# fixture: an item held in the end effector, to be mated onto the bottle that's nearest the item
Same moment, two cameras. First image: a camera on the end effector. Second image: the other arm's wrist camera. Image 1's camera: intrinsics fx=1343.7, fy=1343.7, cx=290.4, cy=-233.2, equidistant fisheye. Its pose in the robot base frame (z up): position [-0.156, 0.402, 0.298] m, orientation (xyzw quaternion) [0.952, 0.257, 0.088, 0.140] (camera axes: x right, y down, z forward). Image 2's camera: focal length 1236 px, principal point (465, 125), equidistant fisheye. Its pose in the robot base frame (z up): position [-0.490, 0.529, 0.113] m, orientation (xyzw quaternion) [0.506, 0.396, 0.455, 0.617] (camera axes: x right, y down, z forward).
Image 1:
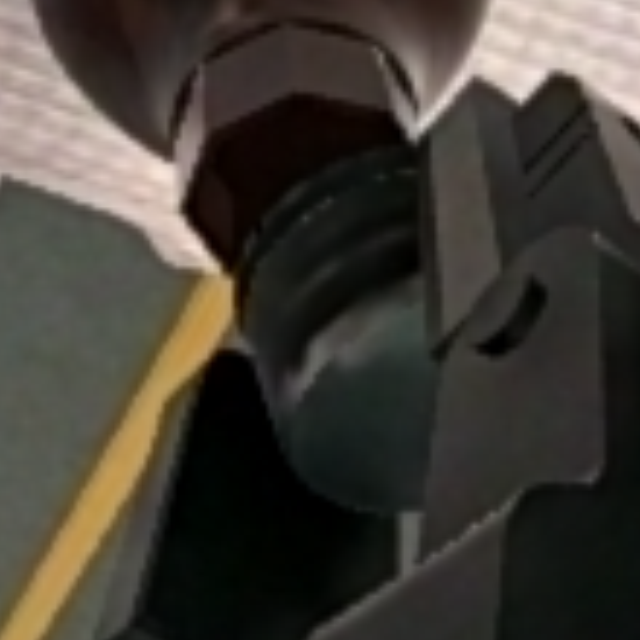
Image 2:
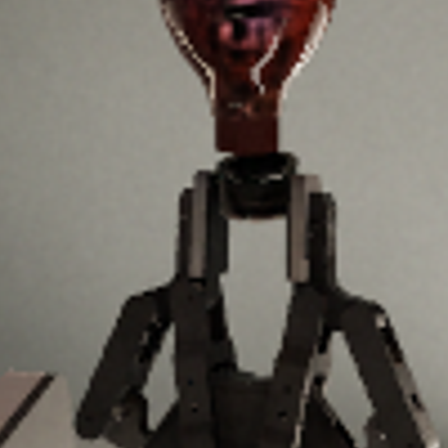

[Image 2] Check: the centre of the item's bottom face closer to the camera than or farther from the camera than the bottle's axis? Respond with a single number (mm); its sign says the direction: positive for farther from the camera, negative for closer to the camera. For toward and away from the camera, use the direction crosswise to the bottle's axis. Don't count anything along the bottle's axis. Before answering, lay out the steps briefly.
Image 2: leading end at (257, 163), bottle at (246, 148)
Image 1: leading end at (393, 271), bottle at (309, 198)
Let g be the gap along the axis, d the offset away from image 2's camera, and s the offset to the right in image 2
s ≈ 3.6 mm
In image 2 it looks 5.2 mm out along the axis: 0.98 g - 0.19 d = 5.2
In image 1 it looks 8.0 mm out along the axis: 0.6 g + 0.72 d - 0.33 s = 8.0
Solving: g = 6.7 mm, d = 7.2 mm
Answer: 7.2

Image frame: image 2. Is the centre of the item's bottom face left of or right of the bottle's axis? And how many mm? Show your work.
Leading end at (257, 163), bottle at (246, 148)
Gap along the axis ≈ 6.7 mm
Pushed straight on, it lands at (256, 144)
Its miss has a component of 10.3 px right
Scale that way ≈ 2.83 px/mm
Offset = 10.3 / 2.83 = 3.6 mm
Answer: 3.6 mm right

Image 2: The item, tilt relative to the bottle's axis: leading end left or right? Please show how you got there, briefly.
Leading end at (257, 163)
10 mm back along its center line: (259, 189)
If it were straight, that would be at (257, 190)
The difference has a component of 2.4 px right
At about 2.78 px/mm, that's 2.4 / 2.78 = 0.9 mm
Its tail end leans asin(0.9 / 10) = 5° that way, so its leading end points left
Answer: left

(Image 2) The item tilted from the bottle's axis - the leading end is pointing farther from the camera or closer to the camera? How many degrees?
7 degrees closer
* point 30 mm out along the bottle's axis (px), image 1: (352, 431)
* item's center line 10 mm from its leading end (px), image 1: (427, 346)
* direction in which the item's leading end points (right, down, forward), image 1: [-0.23, -0.35, 0.91]
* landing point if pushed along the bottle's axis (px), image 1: (382, 227)
